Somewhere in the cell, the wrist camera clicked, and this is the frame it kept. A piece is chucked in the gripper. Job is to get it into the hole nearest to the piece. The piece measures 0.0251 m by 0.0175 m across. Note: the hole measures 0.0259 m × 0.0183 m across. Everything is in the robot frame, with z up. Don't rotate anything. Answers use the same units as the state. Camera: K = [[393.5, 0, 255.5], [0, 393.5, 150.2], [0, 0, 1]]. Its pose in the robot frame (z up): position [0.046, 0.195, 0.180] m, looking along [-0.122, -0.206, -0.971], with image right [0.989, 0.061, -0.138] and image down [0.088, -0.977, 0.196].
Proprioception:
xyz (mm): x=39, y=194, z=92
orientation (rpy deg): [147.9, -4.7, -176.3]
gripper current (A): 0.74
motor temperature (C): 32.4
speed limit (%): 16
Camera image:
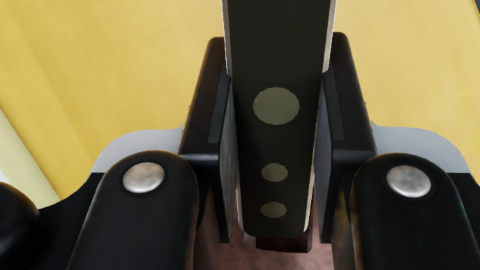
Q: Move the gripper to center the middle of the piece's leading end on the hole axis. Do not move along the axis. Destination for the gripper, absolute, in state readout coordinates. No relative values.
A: x=41, y=194, z=92
